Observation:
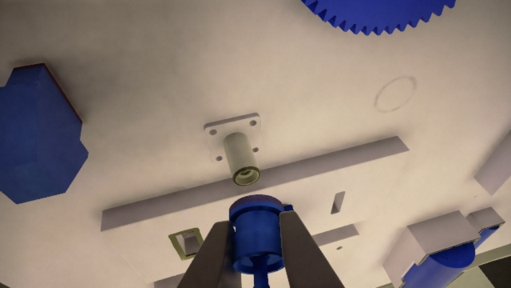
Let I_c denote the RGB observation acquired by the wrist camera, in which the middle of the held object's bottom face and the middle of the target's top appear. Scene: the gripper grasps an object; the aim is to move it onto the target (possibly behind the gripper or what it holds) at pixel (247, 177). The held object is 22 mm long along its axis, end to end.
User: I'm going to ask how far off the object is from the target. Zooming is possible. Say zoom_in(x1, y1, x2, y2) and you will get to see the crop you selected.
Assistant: zoom_in(180, 118, 350, 288)
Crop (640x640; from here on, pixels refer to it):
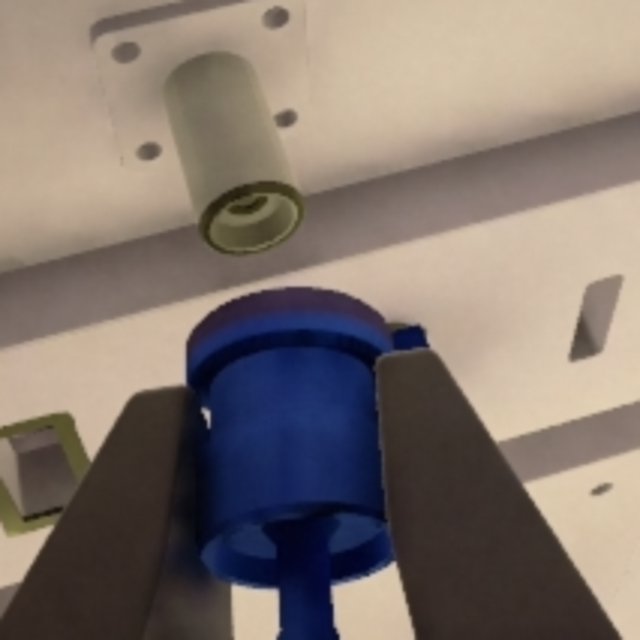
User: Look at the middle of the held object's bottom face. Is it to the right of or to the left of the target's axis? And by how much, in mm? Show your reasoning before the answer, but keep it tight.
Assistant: Leading end at (288, 338), target at (254, 223)
Gap along the axis ≈ 10.1 mm
Pushed straight on, it lands at (253, 228)
Its miss has a component of 2.1 px to the left
Scale that way ≈ 13.03 px/mm
Offset = 2.1 / 13.03 = 0.2 mm
Answer: 0.2 mm left
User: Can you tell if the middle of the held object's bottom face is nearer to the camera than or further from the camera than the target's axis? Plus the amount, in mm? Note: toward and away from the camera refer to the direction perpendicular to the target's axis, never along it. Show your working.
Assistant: Leading end at (288, 338), target at (254, 223)
Gap along the axis ≈ 10.1 mm
Pushed straight on, it lands at (253, 228)
Its miss has a component of 4.2 px further from the camera
Scale that way ≈ 7.77 px/mm
Offset = 4.2 / 7.77 = 0.5 mm
Answer: 0.5 mm further
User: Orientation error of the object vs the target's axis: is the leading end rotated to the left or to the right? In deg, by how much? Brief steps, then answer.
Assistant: Leading end at (288, 338)
10 mm back along its center line: (297, 474)
If it were straight, that would be at (328, 466)
The difference has a component of 32.3 px to the left
At about 15.32 px/mm, that's 32.3 / 15.32 = 2.1 mm
Its rear end leans asin(2.1 / 10) = 12° that way, so its leading end points to the right
Answer: 12° right
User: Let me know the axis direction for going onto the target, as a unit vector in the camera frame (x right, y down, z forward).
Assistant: [-0.26, -0.70, 0.67]
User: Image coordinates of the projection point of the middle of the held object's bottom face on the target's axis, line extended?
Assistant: (289, 333)
